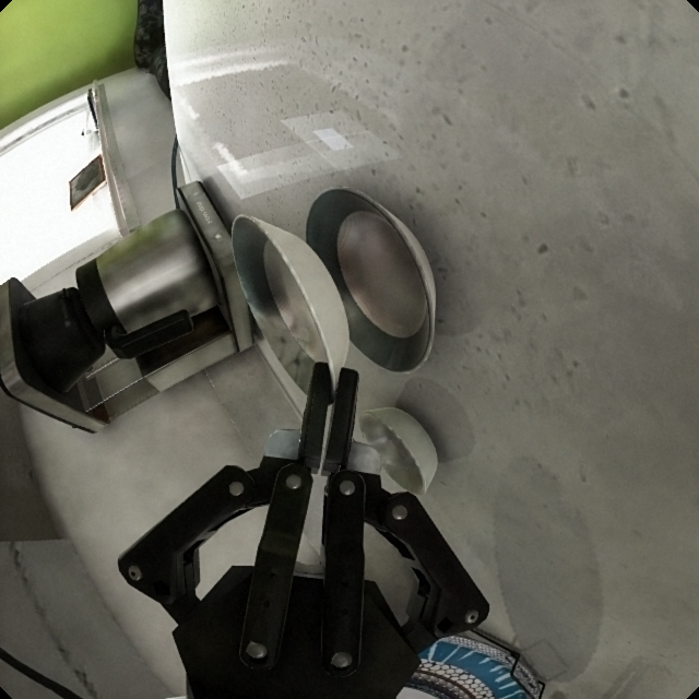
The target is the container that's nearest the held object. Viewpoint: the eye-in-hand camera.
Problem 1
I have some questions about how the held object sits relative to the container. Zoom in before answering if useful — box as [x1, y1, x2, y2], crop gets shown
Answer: [230, 110, 540, 420]
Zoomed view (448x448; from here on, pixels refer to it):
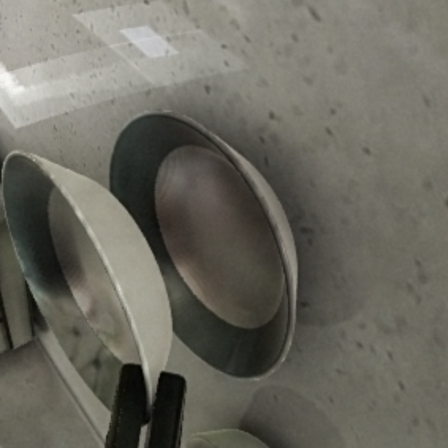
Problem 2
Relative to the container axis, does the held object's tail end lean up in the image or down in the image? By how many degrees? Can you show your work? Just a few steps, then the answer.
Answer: Leading end at (120, 268)
20 mm back along its center line: (63, 295)
If it were straight, that would be at (63, 296)
The difference has a component of 0.6 px up in the image
At about 3.38 px/mm, that's 0.6 / 3.38 = 0.2 mm
Its tail end leans asin(0.2 / 20) = 1° that way, so its leading end points down in the image
=> up, 1°
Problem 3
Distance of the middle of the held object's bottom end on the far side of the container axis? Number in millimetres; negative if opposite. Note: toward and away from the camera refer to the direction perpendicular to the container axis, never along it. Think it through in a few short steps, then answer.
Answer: Leading end at (120, 268), container at (185, 252)
Gap along the axis ≈ 18.5 mm
Pushed straight in, it lands at (169, 246)
Its miss has a component of 11.2 px away from the camera
Scale that way ≈ 1.49 px/mm
Offset = 11.2 / 1.49 = 7.5 mm
=> 7.5
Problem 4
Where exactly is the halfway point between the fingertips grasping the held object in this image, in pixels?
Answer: (150, 382)
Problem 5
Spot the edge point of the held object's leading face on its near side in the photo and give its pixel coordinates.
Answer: (157, 249)
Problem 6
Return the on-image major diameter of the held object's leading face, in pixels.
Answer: 184 px
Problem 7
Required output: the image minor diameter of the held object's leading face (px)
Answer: 69 px
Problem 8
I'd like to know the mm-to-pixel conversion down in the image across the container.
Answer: 3.2
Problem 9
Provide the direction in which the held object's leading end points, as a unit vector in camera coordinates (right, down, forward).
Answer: [0.81, -0.45, 0.38]
